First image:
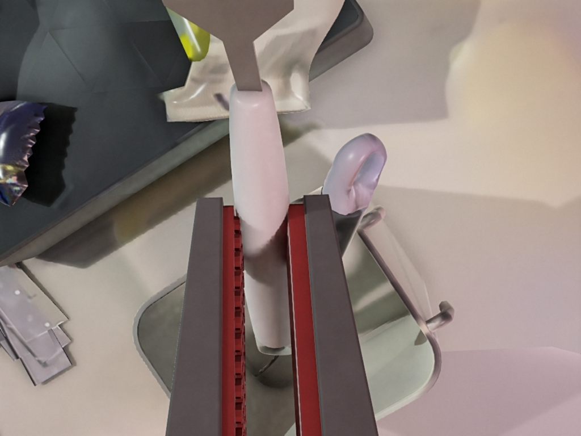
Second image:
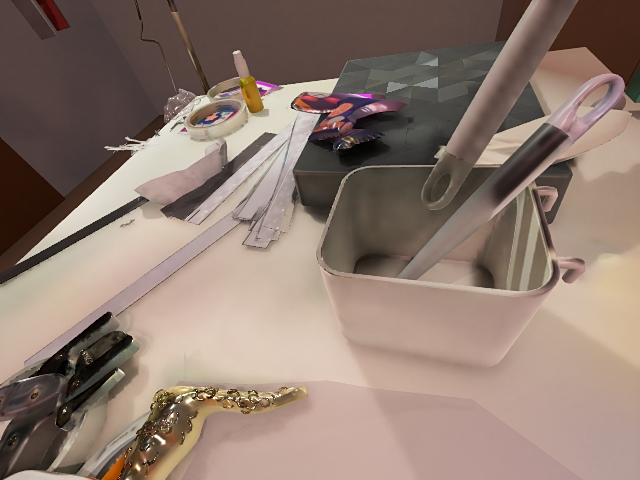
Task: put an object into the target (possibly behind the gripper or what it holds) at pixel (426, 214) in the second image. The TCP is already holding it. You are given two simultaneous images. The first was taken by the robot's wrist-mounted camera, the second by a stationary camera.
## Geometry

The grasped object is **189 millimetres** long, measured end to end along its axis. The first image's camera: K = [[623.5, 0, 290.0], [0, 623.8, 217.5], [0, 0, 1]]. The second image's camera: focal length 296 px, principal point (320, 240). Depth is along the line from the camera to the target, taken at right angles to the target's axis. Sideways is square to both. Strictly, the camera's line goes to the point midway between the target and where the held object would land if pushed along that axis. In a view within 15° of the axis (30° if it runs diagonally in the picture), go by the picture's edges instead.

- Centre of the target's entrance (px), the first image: (280, 347)
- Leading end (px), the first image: (277, 347)
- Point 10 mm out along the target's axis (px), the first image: (274, 357)
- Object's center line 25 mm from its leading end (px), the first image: (275, 325)
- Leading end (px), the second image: (428, 208)
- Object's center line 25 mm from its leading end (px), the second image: (459, 156)
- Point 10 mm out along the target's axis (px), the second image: (428, 197)
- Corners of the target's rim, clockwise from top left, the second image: (349, 167), (525, 166), (561, 296), (314, 269)
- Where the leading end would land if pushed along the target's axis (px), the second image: (427, 213)
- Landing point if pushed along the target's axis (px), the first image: (279, 344)

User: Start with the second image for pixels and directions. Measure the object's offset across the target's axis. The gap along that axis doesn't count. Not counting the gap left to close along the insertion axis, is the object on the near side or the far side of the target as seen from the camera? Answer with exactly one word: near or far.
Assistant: far

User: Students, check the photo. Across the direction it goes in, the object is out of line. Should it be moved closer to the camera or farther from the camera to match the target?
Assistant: Closer

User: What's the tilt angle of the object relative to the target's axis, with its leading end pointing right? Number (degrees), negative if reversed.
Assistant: -24.5

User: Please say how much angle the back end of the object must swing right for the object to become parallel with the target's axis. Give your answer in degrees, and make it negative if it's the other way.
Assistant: -24.5

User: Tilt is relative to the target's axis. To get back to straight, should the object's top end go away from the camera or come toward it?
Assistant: Toward

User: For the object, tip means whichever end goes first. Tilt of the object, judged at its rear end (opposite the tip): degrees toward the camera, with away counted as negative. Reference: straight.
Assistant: -26.8°

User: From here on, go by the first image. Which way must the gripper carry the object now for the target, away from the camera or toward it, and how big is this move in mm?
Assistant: Away from the camera, 1 mm.
